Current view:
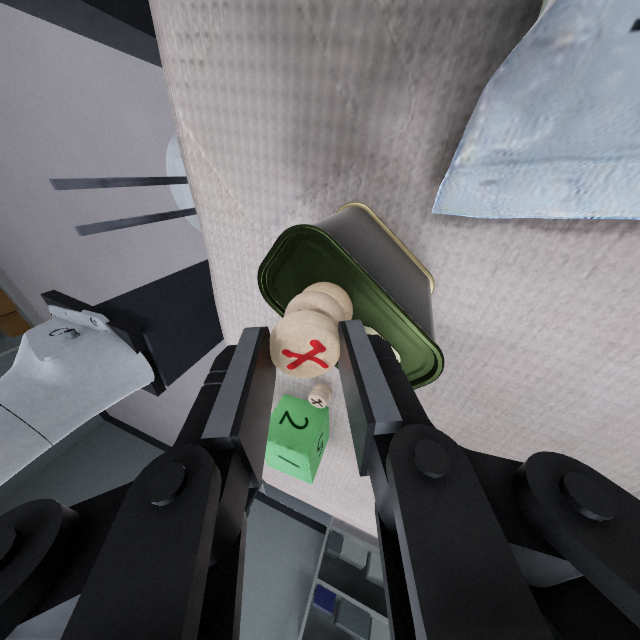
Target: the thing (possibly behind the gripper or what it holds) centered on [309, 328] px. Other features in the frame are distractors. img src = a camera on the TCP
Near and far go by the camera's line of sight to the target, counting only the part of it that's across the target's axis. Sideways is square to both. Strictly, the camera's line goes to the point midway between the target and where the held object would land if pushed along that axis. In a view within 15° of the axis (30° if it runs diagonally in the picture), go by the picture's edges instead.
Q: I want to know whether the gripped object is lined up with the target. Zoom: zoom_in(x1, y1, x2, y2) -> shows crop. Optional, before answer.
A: zoom_in(230, 260, 370, 400)
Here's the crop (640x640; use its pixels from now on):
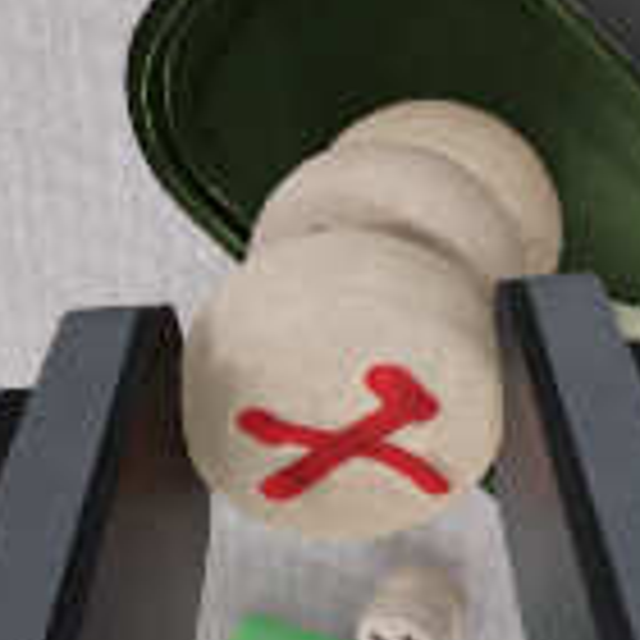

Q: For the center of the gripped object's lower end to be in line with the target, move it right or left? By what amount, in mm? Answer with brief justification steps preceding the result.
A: Leading end at [344, 349], target at [364, 311]
Gap along the axis ≈ 5.6 mm
Pushed straight on, it lands at [370, 311]
Its miss has a component of 5.2 px right
Scale that way ≈ 11.87 px/mm
Offset = 5.2 / 11.87 = 0.4 mm
So: 0.4 mm left

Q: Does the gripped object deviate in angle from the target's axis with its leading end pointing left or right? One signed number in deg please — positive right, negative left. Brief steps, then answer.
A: Leading end at [344, 349]
10 mm back along its center line: [346, 435]
If it were straight, that would be at [288, 428]
The difference has a component of 50.6 px right
At about 13.89 px/mm, that's 50.6 / 13.89 = 3.6 mm
Its rear end leans asin(3.6 / 10) = 21° that way, so its leading end points left
So: -21

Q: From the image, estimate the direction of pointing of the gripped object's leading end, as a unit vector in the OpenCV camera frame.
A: [-0.07, -0.56, 0.83]
